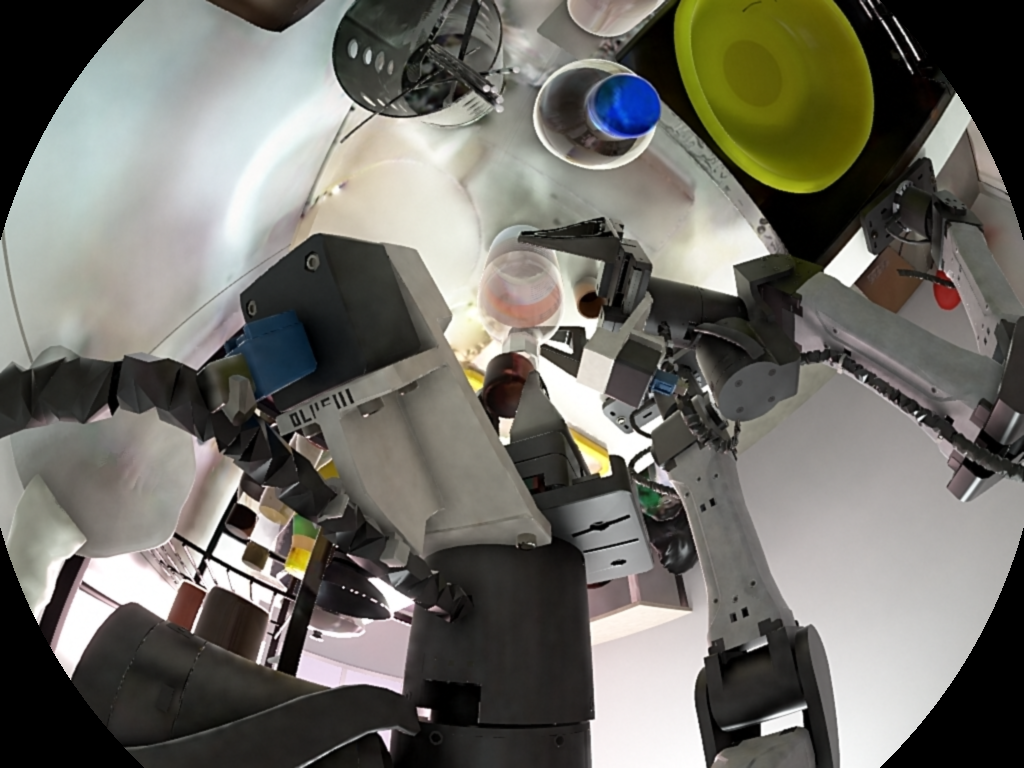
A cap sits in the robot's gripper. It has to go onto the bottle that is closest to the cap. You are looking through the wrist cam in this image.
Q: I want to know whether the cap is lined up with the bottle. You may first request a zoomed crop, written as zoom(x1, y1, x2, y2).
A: zoom(440, 330, 540, 430)
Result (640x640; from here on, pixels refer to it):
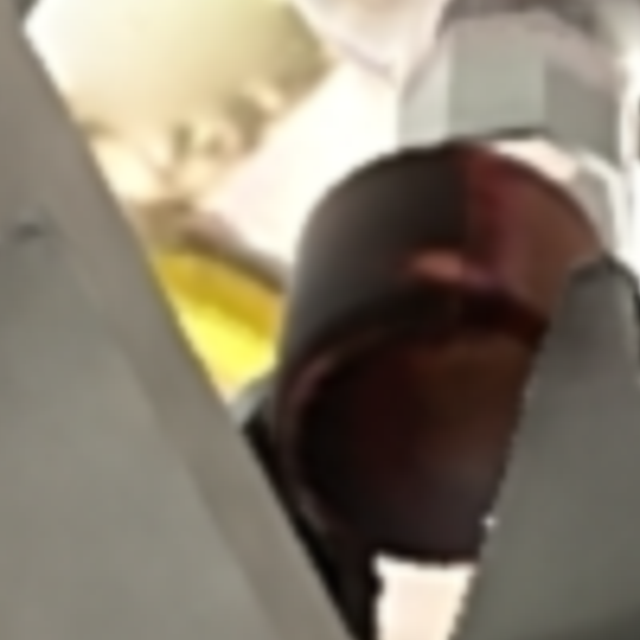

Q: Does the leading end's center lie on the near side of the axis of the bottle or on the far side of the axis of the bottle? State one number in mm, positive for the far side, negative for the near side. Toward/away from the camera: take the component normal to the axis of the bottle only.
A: -0.2

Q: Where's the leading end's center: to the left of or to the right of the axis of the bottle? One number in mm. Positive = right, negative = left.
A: -5.3

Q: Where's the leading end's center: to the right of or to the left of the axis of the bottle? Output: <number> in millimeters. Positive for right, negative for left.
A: -5.3

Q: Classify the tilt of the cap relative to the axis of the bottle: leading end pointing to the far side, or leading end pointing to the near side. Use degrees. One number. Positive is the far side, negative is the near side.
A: 2.2

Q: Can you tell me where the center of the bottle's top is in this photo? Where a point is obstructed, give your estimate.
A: x=513, y=227

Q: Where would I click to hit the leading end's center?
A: x=450, y=279

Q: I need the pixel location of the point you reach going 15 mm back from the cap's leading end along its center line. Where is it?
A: x=440, y=383

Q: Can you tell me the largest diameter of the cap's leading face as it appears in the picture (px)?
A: 319

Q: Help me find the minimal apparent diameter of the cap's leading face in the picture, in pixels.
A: 262

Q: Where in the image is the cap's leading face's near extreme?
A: x=454, y=142

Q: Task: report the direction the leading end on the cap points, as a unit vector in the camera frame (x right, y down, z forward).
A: [0.05, -0.59, 0.81]

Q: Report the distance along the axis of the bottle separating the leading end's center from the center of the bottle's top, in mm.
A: 8.4

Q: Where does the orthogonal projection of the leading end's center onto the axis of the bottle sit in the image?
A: x=511, y=283

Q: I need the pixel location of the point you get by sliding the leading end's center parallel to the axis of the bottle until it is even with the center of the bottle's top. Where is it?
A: x=453, y=223

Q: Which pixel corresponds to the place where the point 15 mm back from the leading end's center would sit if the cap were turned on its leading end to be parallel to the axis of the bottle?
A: x=444, y=389
